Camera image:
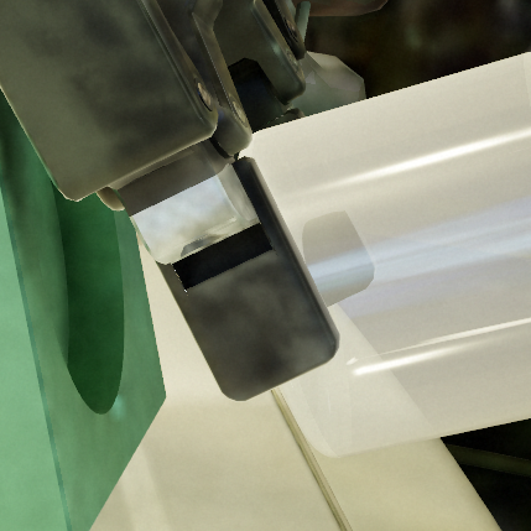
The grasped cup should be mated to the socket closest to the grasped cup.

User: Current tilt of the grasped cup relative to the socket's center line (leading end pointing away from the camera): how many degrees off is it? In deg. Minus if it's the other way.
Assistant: 1
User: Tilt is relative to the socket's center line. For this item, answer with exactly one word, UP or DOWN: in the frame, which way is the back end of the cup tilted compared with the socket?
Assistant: UP
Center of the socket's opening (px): (79,235)
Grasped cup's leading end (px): (282,298)
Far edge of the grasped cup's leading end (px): (308,291)
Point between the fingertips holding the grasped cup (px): (324,360)
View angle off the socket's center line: 77°
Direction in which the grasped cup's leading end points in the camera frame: [-0.94, 0.25, 0.22]
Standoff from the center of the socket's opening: 36.4 mm
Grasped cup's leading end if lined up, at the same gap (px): (269,206)
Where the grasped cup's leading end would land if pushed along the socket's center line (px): (91,325)
